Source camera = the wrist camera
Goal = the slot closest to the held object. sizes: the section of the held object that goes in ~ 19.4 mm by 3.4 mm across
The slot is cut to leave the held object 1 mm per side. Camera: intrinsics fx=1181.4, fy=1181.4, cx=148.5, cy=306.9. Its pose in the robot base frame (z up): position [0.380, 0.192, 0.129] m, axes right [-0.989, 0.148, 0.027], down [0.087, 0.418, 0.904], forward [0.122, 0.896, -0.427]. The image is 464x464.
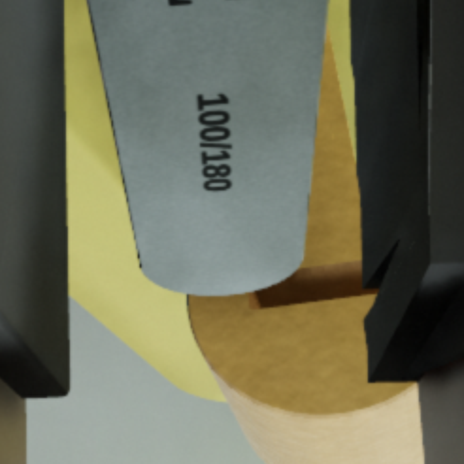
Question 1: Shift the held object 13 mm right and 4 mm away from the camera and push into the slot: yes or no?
No. Tilt the held object's tail end 8 deg left and 4 deg away from the camera, pivoting on its leading end. Then make that move, and slide it straight in.
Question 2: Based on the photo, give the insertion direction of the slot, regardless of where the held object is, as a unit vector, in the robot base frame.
[-0.09, 1.00, 0.00]
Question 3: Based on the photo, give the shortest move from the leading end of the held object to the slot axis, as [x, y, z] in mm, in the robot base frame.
[-11.5, -1.1, -6.7]
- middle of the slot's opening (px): (324, 282)
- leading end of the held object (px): (222, 283)
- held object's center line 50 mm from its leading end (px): (209, 47)
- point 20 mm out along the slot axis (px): (307, 213)
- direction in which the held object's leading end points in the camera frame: [0.08, 0.39, 0.92]
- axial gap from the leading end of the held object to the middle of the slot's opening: 17 mm
